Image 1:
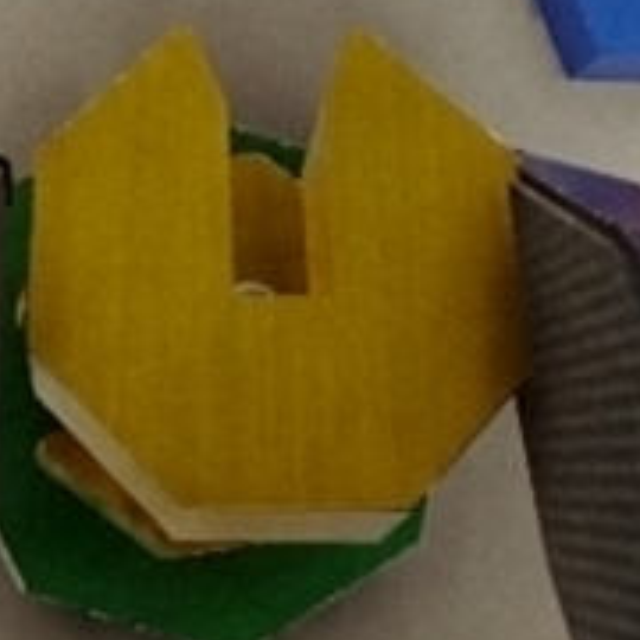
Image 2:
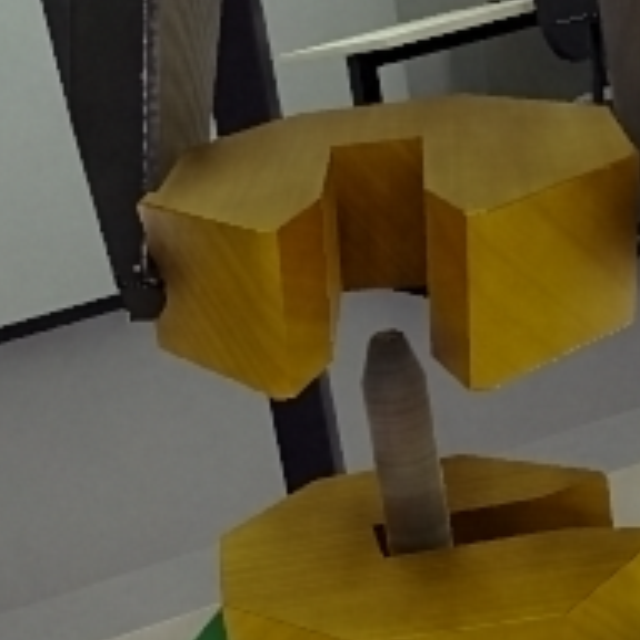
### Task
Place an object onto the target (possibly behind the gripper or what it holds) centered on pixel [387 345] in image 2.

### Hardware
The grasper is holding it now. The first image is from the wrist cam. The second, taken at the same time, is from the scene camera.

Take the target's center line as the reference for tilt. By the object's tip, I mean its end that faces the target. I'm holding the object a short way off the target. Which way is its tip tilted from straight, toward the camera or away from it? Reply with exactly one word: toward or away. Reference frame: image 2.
away
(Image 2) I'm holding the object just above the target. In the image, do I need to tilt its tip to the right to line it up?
Yes
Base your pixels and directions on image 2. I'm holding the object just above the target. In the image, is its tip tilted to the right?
No
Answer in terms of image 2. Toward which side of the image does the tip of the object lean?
Left
